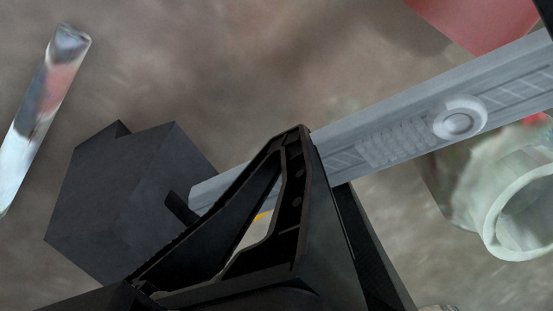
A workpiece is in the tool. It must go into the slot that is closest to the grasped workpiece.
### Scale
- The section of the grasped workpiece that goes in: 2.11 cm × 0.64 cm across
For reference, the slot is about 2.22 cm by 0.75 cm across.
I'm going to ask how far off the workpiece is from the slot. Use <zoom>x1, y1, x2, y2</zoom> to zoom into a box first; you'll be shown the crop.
<zoom>70, 10, 370, 310</zoom>
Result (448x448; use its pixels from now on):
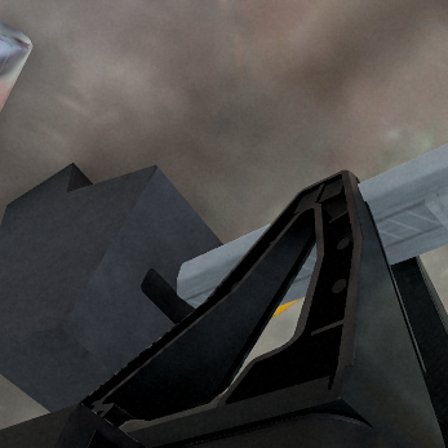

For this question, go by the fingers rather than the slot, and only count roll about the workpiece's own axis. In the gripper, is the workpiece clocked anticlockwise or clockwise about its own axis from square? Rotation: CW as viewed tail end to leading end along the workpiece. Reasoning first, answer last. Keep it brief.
Across its leading end, its midline runs from [174, 283] to [214, 313]
Square in the fingers, that would run from [175, 281] to [214, 315]
So it's rolled about 5° anticlockwise
So: anticlockwise

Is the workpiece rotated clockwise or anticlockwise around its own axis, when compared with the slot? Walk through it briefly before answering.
Across its leading end, its midline runs from [174, 283] to [214, 313]
Matched to the slot, that would run from [175, 281] to [214, 315]
So it's rolled about 5° anticlockwise
So: anticlockwise

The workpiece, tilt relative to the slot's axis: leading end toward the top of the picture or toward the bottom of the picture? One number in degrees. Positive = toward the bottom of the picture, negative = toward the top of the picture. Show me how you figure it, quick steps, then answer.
Leading end at [195, 298]
50 mm back along its center line: [352, 236]
If it were straight, that would be at [365, 271]
The difference has a component of 36.4 px toward the top of the picture
At about 4.57 px/mm, that's 36.4 / 4.57 = 8.0 mm
Its tail end leans asin(8.0 / 50) = 9° that way, so its leading end points toward the bottom of the picture
So: 9

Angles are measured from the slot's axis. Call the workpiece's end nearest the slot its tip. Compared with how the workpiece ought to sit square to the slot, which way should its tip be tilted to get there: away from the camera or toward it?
Toward it

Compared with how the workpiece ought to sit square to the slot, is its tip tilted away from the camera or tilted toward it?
Away from the camera

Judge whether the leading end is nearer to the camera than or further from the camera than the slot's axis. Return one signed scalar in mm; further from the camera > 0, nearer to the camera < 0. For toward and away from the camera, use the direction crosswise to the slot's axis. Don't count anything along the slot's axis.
-0.6

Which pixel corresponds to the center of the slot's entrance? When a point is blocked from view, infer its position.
[171, 303]

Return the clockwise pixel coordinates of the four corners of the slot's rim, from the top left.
[151, 265], [200, 317], [190, 339], [138, 288]

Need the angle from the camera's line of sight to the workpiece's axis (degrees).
47

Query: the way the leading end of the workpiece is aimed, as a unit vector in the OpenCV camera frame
[-0.77, 0.34, 0.53]

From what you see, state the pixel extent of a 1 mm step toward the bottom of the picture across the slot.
3.8

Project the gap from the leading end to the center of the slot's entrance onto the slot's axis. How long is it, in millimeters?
9.2 mm

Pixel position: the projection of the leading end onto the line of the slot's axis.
[197, 299]

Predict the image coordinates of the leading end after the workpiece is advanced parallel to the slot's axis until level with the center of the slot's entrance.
[169, 303]
